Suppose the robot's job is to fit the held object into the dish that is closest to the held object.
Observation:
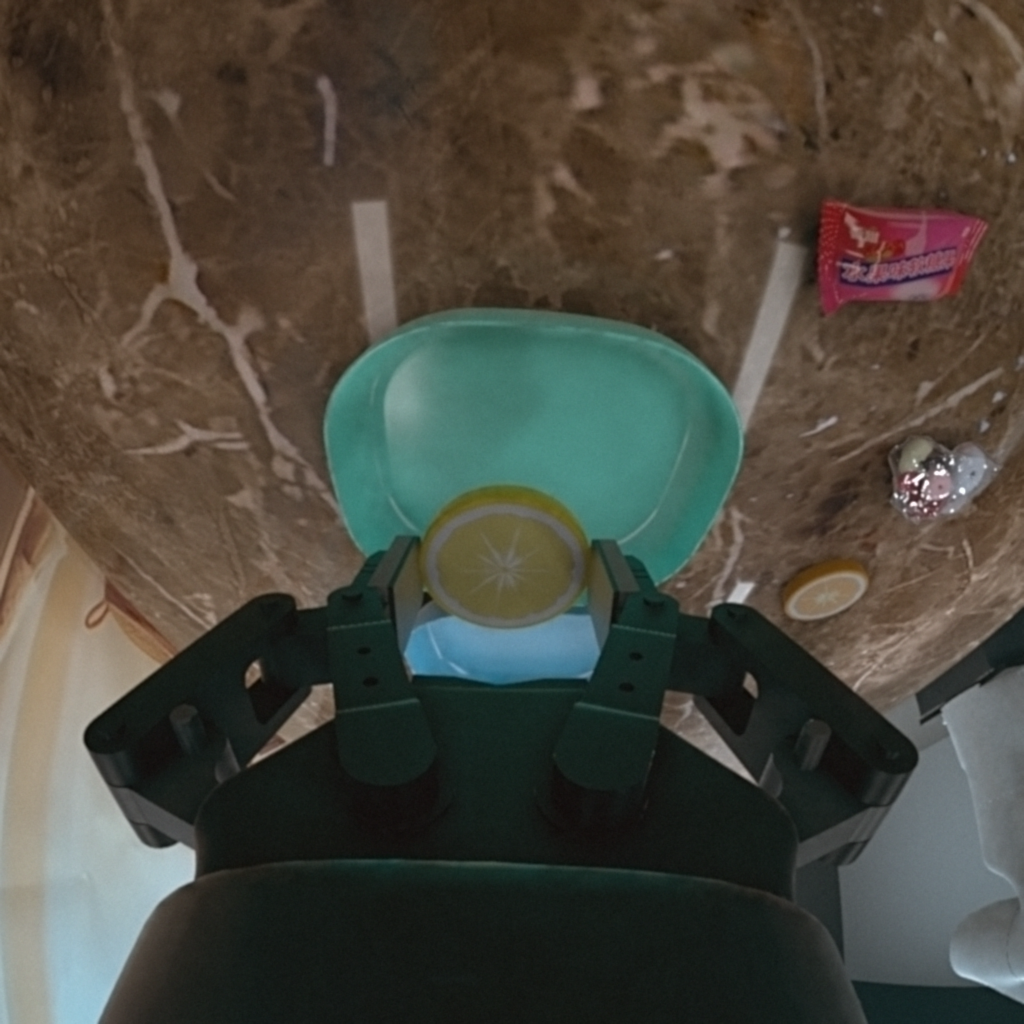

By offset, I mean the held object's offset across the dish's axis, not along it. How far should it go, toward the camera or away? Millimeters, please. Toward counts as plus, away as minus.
+1 mm

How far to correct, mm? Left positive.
-7 mm

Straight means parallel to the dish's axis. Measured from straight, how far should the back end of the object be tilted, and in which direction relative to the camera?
16°, away from the camera

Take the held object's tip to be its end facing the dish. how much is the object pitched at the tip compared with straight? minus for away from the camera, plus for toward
-16°

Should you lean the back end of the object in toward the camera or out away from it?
away
